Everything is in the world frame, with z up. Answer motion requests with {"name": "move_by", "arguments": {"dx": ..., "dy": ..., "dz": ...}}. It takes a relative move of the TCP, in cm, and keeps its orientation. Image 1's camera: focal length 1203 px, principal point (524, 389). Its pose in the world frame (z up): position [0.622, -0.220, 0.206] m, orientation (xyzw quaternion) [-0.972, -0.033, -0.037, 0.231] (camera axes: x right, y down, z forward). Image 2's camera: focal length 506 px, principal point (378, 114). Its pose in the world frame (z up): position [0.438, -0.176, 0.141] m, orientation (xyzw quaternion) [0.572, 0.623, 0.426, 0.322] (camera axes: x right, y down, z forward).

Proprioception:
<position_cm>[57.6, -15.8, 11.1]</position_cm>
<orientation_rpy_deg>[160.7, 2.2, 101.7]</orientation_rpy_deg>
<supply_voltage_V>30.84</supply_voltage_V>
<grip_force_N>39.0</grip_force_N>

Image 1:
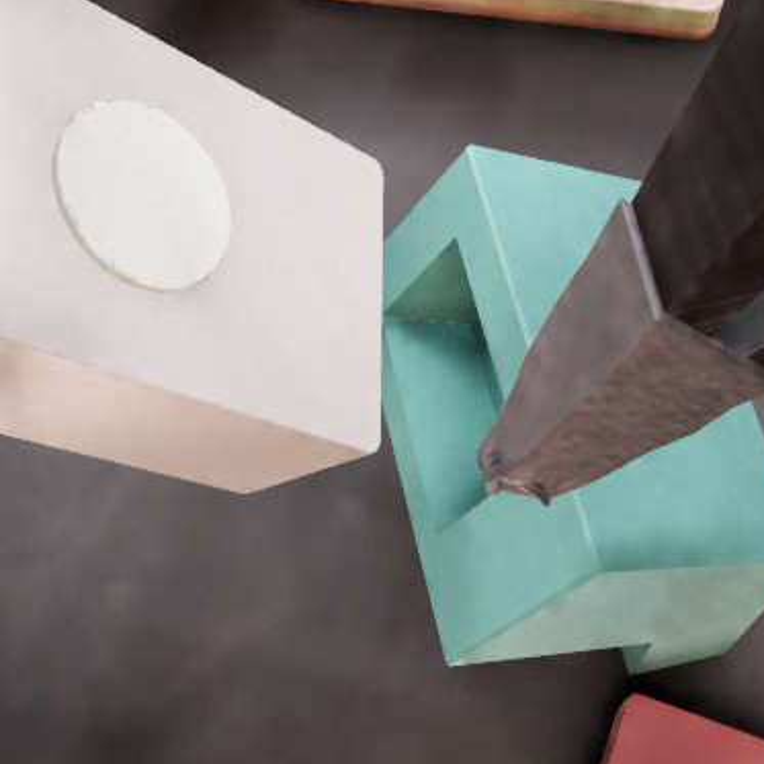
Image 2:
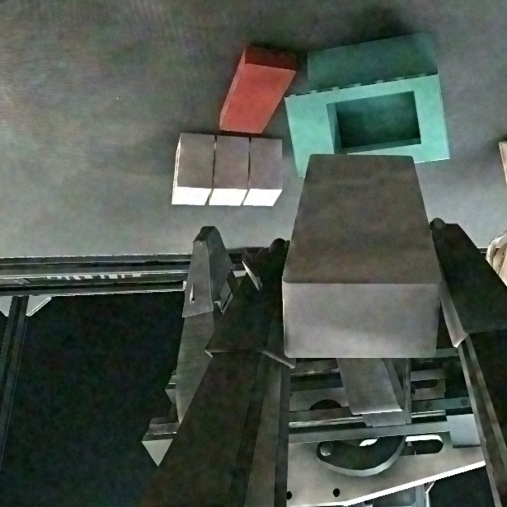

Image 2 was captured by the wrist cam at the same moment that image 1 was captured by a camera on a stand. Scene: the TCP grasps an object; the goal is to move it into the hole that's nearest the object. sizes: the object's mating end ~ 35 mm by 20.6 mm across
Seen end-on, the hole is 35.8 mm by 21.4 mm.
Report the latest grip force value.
39.0 N
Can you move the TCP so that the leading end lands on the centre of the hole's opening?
{"name": "move_by", "arguments": {"dx": 1.5, "dy": 0.9, "dz": -2.9}}
